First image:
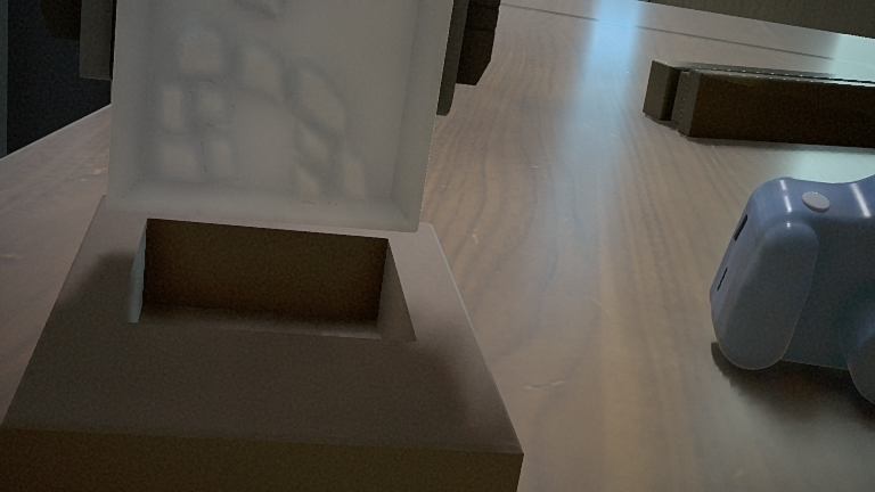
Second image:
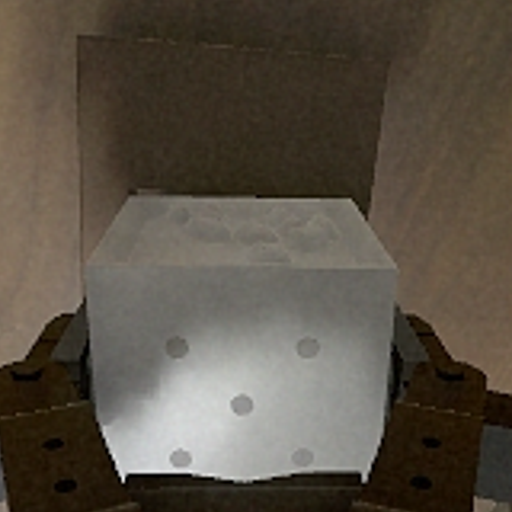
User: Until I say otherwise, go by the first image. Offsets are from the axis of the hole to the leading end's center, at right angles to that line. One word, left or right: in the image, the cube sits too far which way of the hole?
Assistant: left
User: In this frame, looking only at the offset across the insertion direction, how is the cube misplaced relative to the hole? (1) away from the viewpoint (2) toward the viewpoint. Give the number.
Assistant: 2
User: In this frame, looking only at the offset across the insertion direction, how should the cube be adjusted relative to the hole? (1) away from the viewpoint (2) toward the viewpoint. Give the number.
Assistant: 1
